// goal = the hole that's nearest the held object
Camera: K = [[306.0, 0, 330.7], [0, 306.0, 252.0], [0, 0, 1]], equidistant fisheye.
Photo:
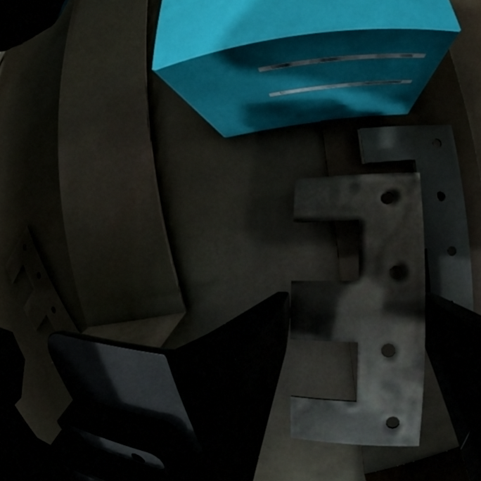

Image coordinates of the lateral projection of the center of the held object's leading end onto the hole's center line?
[355, 174]
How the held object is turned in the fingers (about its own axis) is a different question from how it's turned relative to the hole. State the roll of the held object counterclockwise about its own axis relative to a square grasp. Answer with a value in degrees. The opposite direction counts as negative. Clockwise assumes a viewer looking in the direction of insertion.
12.4
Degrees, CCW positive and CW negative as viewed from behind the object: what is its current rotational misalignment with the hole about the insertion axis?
11.2°
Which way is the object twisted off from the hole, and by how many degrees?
Counterclockwise, 11.2°
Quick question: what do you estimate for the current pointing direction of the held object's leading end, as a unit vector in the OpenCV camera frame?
[0.01, -0.99, 0.16]
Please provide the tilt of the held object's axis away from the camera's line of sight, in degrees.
66.6
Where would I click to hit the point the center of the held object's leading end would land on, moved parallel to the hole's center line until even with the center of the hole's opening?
[342, 88]
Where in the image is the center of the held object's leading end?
[356, 175]
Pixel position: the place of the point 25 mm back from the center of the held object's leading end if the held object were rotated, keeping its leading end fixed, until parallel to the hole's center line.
[364, 240]
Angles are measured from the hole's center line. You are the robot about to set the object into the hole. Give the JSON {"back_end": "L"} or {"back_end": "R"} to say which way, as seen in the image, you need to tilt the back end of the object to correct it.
{"back_end": "R"}
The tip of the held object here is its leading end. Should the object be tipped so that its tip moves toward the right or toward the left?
Its tip should move toward the left.
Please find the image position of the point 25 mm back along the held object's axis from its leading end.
[356, 239]
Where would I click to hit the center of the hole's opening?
[341, 85]
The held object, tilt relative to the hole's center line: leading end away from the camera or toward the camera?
Away
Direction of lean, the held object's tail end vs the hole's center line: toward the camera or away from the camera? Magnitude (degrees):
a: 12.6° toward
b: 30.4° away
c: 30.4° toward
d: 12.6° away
a
